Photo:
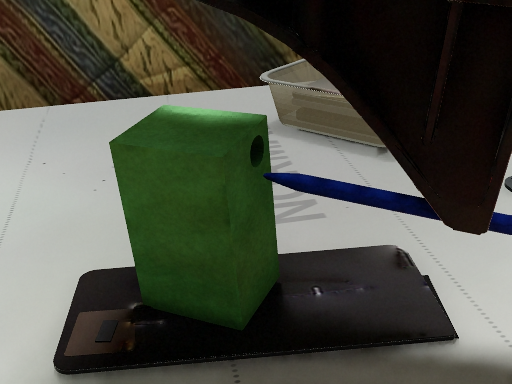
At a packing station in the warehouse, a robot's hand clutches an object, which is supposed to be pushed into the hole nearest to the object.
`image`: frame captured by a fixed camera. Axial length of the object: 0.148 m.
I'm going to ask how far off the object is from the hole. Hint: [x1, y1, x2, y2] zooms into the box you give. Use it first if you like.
[220, 90, 370, 240]
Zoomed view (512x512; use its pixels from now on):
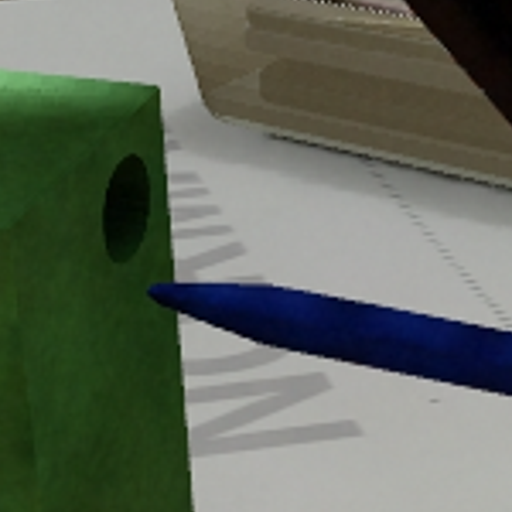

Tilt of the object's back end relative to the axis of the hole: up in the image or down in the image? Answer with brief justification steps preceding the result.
Leading end at (149, 290)
30 mm back along its center line: (436, 348)
If it were straight, that would be at (429, 330)
The difference has a component of 17.9 px down in the image
At about 10.16 px/mm, that's 17.9 / 10.16 = 1.8 mm
Its back end leans asin(1.8 / 30) = 3° that way, so its leading end points up in the image
So: down

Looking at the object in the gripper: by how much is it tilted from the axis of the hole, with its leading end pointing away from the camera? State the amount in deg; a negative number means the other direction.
-10
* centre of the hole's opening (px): (126, 209)
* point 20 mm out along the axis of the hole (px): (307, 232)
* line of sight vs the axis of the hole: 66°
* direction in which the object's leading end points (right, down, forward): [-0.95, -0.20, 0.24]
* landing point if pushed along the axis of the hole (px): (114, 285)
